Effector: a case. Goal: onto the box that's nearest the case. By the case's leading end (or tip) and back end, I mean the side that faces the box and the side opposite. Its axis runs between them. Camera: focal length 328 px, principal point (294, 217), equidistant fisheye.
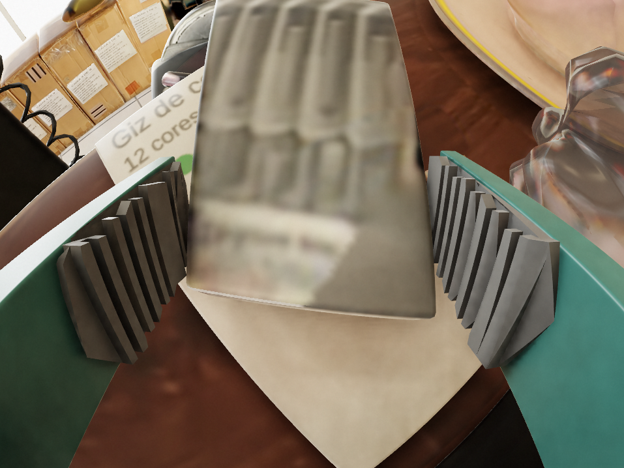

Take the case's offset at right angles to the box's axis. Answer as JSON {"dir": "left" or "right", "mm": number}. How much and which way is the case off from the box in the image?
{"dir": "right", "mm": 15}

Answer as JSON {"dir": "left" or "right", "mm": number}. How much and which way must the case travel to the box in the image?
{"dir": "left", "mm": 15}

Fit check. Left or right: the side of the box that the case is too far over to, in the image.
Right

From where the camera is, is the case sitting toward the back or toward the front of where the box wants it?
back

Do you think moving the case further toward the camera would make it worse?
No

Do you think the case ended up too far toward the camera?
No

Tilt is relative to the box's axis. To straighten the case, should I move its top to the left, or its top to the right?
Top to the right

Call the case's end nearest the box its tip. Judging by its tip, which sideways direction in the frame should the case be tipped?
Left

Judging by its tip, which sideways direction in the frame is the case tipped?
Right

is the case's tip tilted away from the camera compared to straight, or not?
yes
